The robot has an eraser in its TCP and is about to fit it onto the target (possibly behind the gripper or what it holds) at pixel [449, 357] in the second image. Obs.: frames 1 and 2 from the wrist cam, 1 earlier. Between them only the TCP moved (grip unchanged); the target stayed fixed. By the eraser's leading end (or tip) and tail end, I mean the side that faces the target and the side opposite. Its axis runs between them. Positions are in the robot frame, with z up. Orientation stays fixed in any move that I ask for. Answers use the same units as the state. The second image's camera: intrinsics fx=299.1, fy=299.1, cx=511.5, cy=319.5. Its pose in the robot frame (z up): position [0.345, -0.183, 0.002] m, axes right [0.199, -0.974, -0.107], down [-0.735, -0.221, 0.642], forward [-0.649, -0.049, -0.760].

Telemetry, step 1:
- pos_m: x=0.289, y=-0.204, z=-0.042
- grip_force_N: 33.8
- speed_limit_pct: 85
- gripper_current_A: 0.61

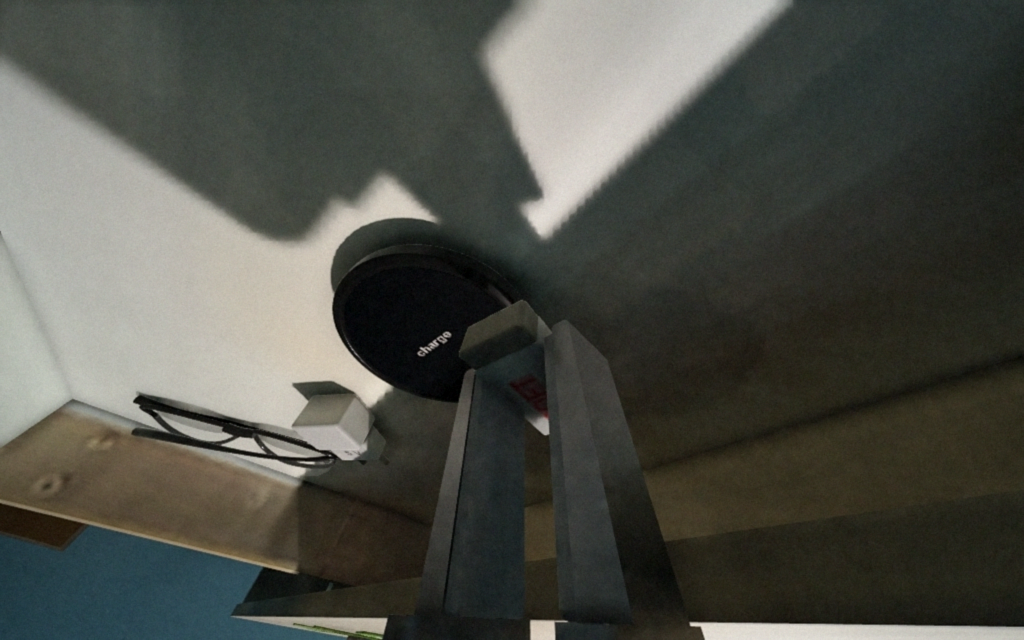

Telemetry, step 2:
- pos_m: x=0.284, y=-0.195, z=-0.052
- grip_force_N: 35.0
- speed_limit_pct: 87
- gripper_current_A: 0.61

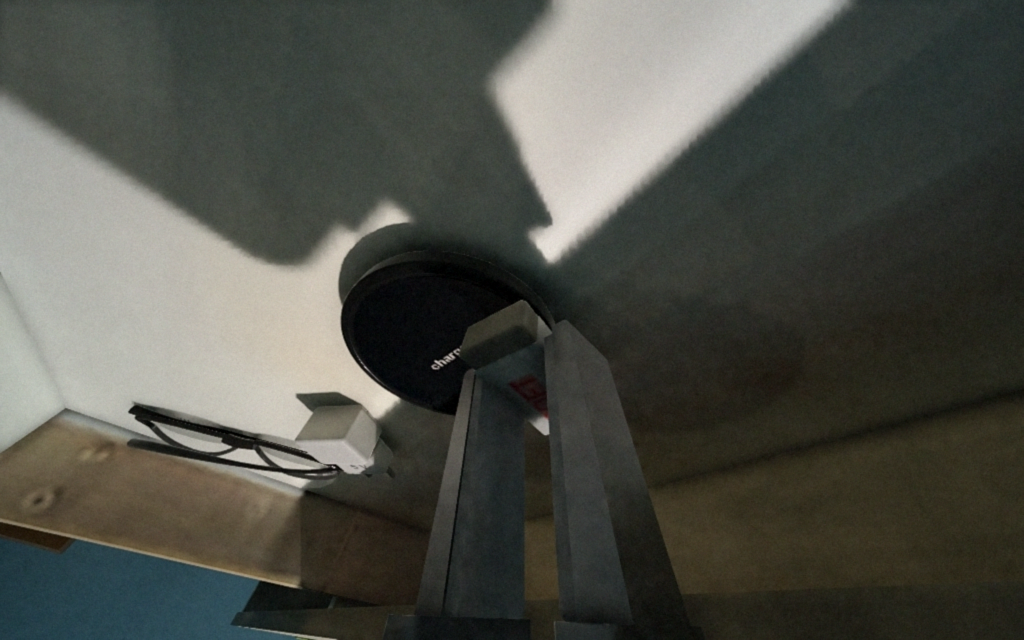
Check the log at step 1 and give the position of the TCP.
x=0.289, y=-0.204, z=-0.042
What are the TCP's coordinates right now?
x=0.284, y=-0.195, z=-0.052
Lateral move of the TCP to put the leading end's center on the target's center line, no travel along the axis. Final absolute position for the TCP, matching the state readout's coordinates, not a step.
x=0.253, y=-0.166, z=-0.052
